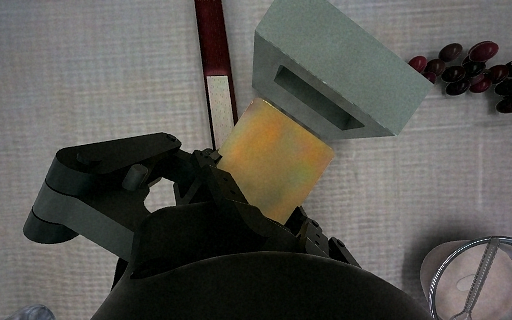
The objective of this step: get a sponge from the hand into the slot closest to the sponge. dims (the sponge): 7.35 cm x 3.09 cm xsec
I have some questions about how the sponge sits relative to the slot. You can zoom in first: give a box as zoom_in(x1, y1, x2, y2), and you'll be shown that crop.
zoom_in(220, 0, 490, 270)
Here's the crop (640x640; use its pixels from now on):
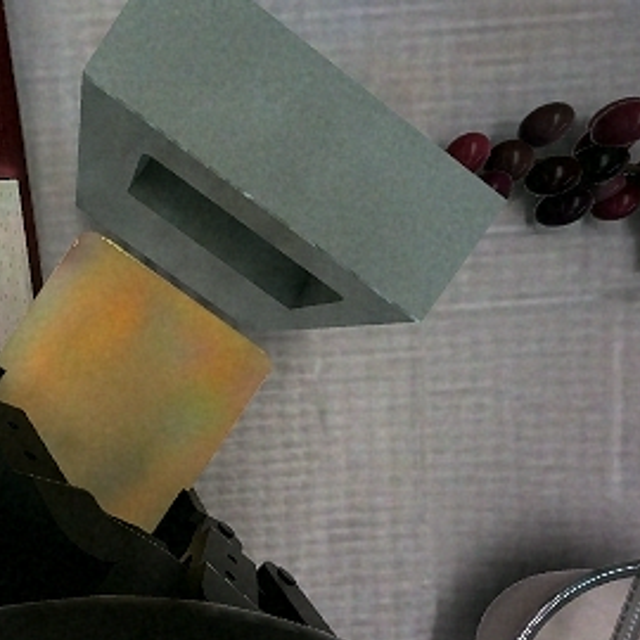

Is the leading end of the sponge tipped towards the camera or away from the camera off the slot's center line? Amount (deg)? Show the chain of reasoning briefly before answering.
If it were straight, the sponge would be seen about 77° from end-on
It's seen about 77° from end-on
Its tail end leans 77 - 77 = 0°
So: 0°

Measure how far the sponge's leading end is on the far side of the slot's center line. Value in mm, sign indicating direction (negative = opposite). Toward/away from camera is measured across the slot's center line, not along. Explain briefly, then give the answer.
Leading end at x=173, y=297, slot at x=226, y=241
Gap along the axis ≈ 27.3 mm
Pushed straight in, it lands at x=220, y=229
Its miss has a component of 6.1 px towards the camera
Scale that way ≈ 1.22 px/mm
Offset = 6.1 / 1.22 = 5.0 mm
So: -5.0

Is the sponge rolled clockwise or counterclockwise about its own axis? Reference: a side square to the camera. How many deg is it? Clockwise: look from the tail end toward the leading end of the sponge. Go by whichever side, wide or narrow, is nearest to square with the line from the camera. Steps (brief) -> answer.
Across its leading end, its midline runs from x=83, y=233 to x=258, y=358
Square to the camera, that would run from x=83, y=239 to x=265, y=358
So it's rolled about 10° clockwise
So: 10° clockwise

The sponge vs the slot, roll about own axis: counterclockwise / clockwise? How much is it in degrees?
2° clockwise
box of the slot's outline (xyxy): [126, 150, 347, 309]
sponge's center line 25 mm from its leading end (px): x=131, y=359
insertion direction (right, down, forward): [0.56, -0.83, -0.04]
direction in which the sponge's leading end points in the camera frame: [0.56, -0.83, -0.03]
